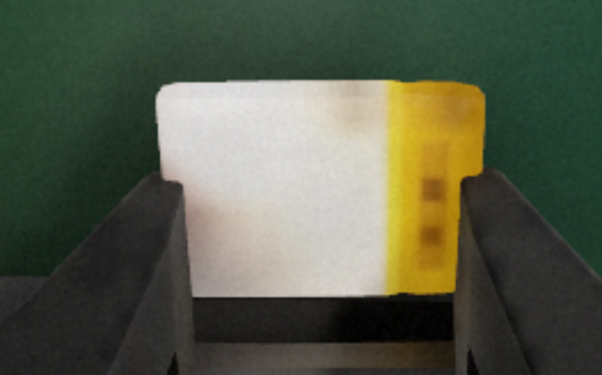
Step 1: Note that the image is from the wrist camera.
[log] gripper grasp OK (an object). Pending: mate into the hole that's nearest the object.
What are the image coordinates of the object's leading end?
(324, 289)

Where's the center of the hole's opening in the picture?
(318, 321)

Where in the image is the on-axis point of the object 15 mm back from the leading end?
(321, 155)

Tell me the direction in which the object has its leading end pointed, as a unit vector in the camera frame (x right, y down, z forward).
[0.01, 0.75, 0.67]

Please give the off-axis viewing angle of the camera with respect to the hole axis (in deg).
51

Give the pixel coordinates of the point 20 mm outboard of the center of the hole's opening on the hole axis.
(319, 112)

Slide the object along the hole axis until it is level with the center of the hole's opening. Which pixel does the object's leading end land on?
(323, 319)

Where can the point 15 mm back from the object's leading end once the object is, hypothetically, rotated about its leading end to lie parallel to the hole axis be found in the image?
(325, 132)

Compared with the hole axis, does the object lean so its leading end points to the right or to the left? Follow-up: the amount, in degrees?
1 degree right

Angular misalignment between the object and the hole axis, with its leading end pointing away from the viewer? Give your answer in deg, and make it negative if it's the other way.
10

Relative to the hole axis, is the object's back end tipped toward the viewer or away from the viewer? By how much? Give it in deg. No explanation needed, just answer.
10 degrees toward

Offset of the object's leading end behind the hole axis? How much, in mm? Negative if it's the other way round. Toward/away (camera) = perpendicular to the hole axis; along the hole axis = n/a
0.3
